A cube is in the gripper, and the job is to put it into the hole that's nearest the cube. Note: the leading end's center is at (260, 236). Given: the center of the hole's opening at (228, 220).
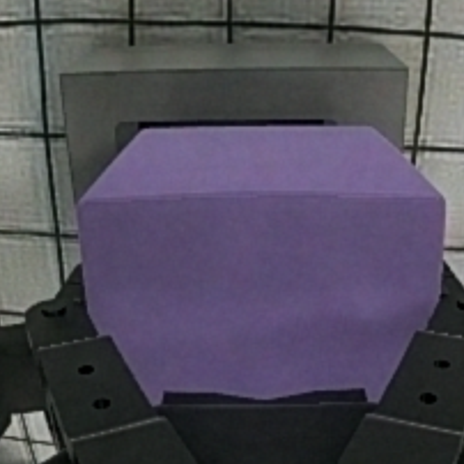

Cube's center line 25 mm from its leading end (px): (261, 270)
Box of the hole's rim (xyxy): [113, 118, 339, 305]
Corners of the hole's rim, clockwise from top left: (113, 121), (339, 118), (329, 305), (133, 305)
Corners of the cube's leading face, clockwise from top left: (138, 127), (378, 123), (367, 330), (154, 333)
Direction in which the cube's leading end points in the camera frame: [0.02, -0.24, 0.97]
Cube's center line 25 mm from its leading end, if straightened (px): (261, 281)
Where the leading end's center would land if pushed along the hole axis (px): (259, 211)
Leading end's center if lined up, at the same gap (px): (226, 246)
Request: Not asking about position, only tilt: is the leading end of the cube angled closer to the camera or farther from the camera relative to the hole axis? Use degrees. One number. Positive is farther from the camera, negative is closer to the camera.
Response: 7
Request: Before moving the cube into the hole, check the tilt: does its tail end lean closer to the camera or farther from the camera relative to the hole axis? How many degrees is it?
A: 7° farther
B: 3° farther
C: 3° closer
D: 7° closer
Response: D
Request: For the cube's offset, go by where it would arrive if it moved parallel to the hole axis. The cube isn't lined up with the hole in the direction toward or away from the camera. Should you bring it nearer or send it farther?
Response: Farther
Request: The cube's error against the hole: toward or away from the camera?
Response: Toward
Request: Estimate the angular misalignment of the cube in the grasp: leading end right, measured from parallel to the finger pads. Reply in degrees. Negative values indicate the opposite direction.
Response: 0
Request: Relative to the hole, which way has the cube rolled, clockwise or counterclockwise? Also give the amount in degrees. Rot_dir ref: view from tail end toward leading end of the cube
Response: 0°
